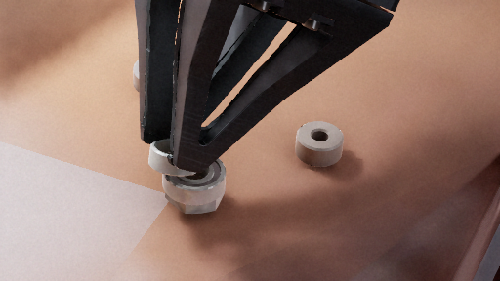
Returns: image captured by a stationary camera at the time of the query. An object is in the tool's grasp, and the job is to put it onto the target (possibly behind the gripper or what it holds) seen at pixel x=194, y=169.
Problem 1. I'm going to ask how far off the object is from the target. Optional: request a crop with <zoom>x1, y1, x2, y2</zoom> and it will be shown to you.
<zoom>90, 80, 260, 250</zoom>
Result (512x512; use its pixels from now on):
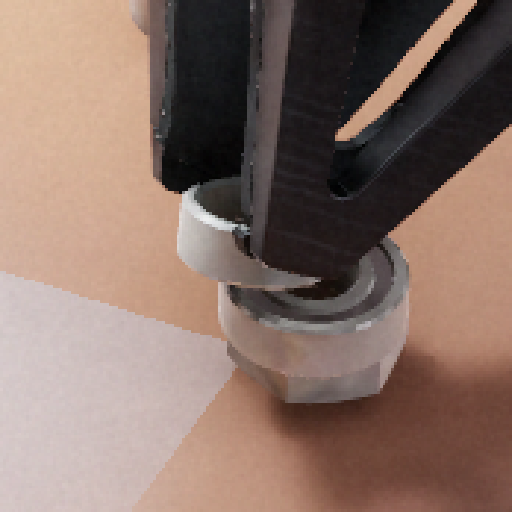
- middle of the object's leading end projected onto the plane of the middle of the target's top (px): (253, 289)
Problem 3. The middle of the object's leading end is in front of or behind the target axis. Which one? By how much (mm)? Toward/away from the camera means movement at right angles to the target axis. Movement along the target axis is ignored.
in front, 4.2 mm
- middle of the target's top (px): (315, 268)
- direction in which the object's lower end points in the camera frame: [-0.14, 0.93, 0.35]
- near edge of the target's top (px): (313, 331)
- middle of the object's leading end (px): (254, 261)
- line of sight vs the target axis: 50°
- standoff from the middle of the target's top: 4.2 mm
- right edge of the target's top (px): (411, 272)
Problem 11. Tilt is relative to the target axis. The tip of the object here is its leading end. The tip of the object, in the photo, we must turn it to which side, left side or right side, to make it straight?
right
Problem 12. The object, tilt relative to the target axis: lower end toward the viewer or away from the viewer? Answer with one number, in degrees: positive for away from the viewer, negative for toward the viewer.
-18
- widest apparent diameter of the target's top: 191 px
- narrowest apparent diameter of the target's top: 121 px
